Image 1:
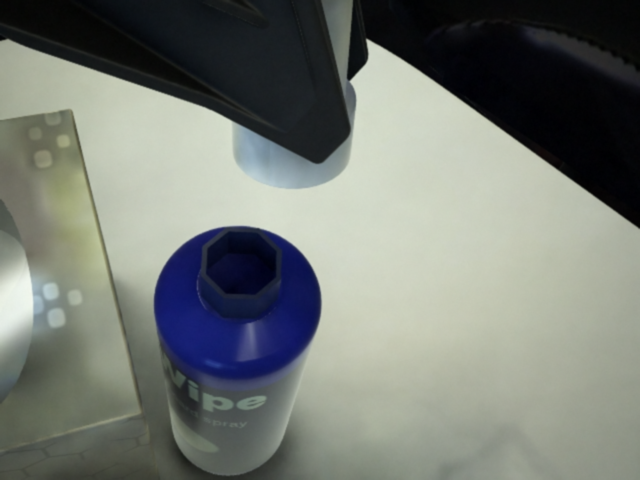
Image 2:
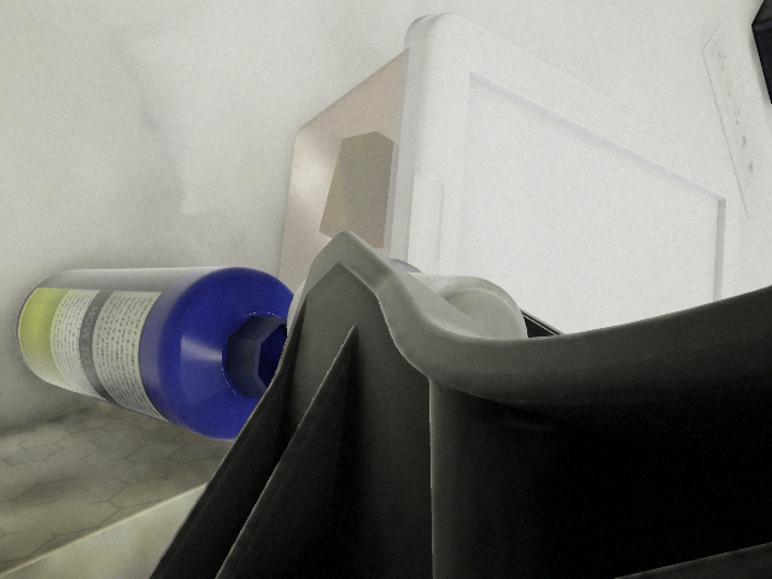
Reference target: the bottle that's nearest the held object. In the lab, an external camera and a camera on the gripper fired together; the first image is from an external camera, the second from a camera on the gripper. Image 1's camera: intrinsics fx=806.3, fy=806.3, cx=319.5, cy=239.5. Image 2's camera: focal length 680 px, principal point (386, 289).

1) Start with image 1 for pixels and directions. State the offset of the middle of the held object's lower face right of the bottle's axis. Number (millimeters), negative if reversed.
9.6
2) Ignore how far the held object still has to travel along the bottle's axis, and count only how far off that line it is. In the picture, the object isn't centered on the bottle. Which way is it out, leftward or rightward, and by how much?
Rightward, 9.6 mm
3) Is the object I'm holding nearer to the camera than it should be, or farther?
It's farther than it should be.
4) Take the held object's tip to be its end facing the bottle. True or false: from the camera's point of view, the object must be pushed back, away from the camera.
False
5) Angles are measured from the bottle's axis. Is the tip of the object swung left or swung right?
It's swung right.
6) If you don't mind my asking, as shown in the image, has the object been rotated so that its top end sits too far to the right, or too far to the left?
Its top end sits 4° too far to the left.
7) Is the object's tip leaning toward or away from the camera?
It's leaning toward the camera.
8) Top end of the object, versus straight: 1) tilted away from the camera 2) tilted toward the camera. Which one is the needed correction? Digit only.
2
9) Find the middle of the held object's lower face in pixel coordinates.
(291, 150)
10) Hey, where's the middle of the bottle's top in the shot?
(241, 262)
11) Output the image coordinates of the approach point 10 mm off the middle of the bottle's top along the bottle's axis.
(242, 245)
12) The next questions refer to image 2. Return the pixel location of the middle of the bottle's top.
(290, 361)
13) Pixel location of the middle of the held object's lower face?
(349, 325)
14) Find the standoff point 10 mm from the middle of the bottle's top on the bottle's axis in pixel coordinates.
(313, 364)
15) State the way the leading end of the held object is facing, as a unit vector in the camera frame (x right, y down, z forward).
[-0.46, -0.04, 0.89]
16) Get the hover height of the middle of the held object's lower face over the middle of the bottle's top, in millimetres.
37.4 mm
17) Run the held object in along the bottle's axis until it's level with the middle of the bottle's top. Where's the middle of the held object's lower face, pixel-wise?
(254, 317)
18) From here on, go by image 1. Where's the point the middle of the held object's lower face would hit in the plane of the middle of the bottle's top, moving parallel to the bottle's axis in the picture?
(280, 224)
